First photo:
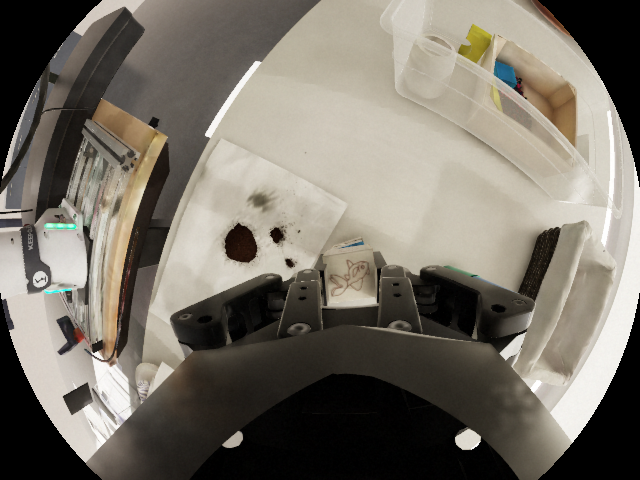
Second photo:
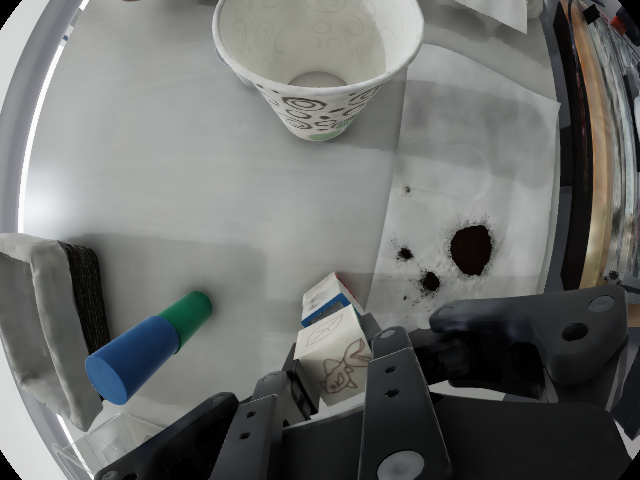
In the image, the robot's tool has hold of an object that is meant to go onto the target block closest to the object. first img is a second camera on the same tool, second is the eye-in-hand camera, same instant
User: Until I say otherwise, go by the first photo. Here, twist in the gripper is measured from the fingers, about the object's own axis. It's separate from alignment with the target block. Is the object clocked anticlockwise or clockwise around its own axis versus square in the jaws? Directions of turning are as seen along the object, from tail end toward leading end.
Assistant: anticlockwise
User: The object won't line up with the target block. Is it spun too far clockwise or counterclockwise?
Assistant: It's spun 8.4° too far clockwise.
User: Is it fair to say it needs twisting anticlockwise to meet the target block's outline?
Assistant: Yes
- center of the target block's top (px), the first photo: (350, 263)
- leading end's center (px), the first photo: (350, 267)
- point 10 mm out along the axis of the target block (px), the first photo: (350, 265)
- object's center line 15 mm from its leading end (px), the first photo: (350, 271)
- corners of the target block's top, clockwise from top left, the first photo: (327, 251), (363, 240), (373, 275), (338, 285)
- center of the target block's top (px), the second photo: (336, 325)
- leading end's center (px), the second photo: (338, 340)
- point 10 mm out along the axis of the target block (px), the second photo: (337, 333)
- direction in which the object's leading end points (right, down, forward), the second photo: [0.00, -0.08, 1.00]
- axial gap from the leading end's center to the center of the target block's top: 17.9 mm
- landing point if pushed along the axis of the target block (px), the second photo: (336, 326)
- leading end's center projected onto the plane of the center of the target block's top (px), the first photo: (350, 263)
